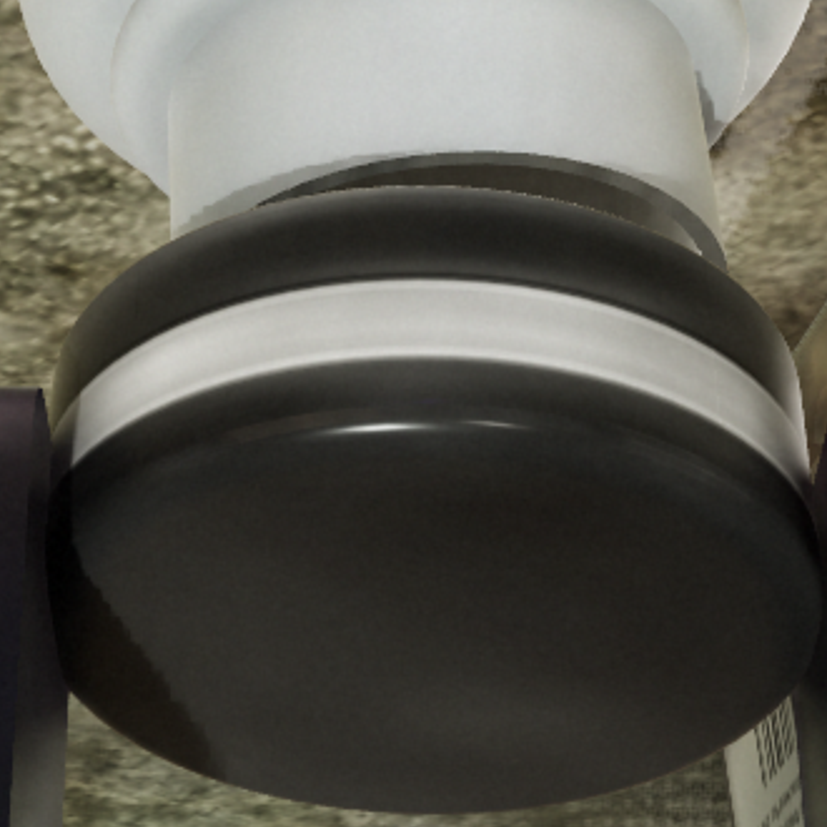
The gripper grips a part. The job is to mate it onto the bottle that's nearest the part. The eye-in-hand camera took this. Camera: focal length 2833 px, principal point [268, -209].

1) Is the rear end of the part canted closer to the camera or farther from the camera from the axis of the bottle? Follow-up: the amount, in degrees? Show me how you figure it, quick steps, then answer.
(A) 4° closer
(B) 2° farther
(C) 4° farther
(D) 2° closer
Leading end at [423, 403]
10 mm back along its center line: [424, 571]
If it were straight, that would be at [438, 577]
The difference has a component of 5.7 px closer to the camera
At about 8.74 px/mm, that's 5.7 / 8.74 = 0.7 mm
Its rear end leans asin(0.7 / 10) = 4° that way, so its leading end points farther from the camera
So: A

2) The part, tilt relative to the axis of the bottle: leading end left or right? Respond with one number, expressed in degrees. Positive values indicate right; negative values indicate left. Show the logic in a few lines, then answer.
Leading end at [423, 403]
10 mm back along its center line: [424, 571]
If it were straight, that would be at [438, 577]
The difference has a component of 12.7 px left
At about 19.45 px/mm, that's 12.7 / 19.45 = 0.7 mm
Its rear end leans asin(0.7 / 10) = 4° that way, so its leading end points right
So: 4

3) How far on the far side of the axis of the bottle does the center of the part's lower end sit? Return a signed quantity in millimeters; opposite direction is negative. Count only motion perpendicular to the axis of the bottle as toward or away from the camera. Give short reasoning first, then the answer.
Leading end at [423, 403], bottle at [448, 308]
Gap along the axis ≈ 8.1 mm
Pushed straight on, it lands at [412, 273]
Its miss has a component of 38.0 px closer to the camera
Scale that way ≈ 9.32 px/mm
Offset = 38.0 / 9.32 = 4.1 mm
So: -4.1

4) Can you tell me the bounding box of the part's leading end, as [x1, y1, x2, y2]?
[53, 179, 796, 589]

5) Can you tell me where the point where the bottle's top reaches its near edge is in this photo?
[436, 152]

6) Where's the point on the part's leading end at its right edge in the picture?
[798, 395]

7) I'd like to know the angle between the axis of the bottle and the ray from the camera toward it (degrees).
59°

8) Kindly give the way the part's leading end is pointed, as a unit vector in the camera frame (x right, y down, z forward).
[0.03, -0.71, 0.70]

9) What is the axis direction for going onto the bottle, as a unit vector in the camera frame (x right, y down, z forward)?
[-0.04, -0.75, 0.66]
